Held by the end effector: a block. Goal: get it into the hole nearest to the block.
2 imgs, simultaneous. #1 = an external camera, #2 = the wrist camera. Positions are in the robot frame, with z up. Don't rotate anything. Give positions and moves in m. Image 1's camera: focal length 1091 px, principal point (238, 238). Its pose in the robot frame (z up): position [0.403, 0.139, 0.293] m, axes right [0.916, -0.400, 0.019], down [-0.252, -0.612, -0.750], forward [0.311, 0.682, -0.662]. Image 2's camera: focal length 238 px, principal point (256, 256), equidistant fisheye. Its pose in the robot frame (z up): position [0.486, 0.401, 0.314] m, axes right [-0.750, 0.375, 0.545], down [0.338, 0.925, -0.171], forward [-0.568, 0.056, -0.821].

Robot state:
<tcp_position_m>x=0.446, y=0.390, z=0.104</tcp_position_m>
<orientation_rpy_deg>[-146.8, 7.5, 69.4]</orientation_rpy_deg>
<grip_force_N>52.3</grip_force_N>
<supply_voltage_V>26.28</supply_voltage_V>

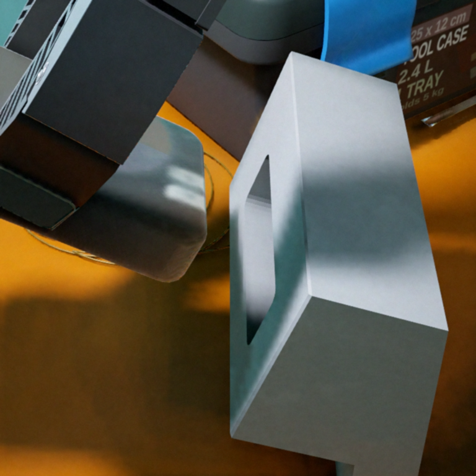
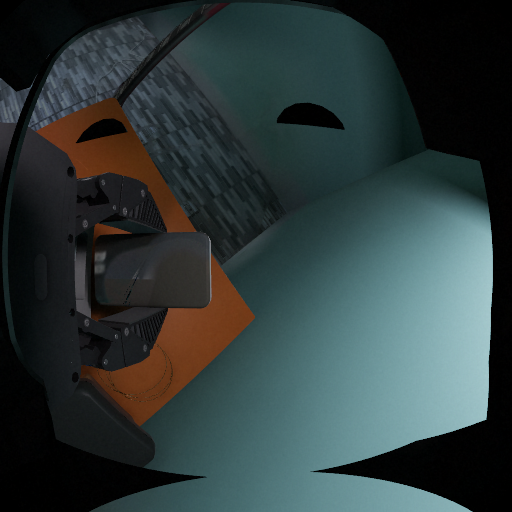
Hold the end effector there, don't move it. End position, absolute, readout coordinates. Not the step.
x=0.446, y=0.390, z=0.104
